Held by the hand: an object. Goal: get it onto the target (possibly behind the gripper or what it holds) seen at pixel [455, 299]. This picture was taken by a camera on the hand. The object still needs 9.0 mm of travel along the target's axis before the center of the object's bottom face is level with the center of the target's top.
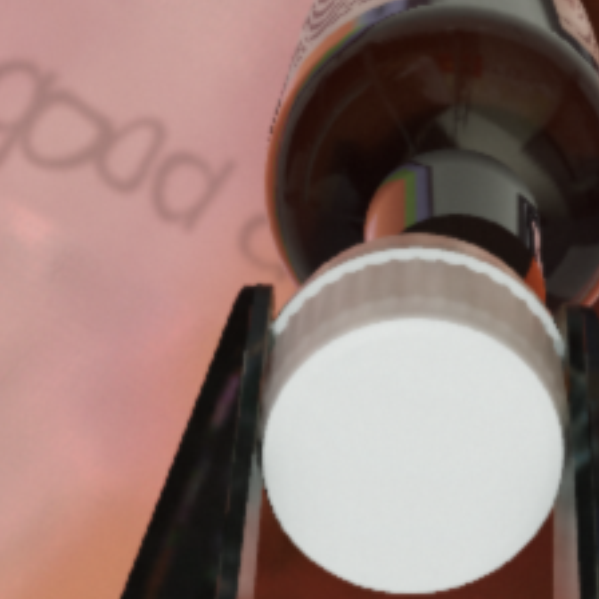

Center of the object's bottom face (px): [414, 364]
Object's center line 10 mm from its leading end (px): [413, 424]
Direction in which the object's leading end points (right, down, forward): [-0.06, -0.23, 0.97]
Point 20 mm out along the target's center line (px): [459, 407]
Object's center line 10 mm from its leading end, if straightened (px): [413, 423]
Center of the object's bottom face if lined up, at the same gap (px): [456, 344]

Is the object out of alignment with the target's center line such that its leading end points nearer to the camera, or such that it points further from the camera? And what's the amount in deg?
Nearer, 1°

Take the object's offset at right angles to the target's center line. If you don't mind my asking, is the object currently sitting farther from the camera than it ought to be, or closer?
farther

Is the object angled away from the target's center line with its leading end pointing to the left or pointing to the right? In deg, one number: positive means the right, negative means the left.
0

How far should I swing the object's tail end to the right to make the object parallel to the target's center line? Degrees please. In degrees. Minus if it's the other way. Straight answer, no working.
0
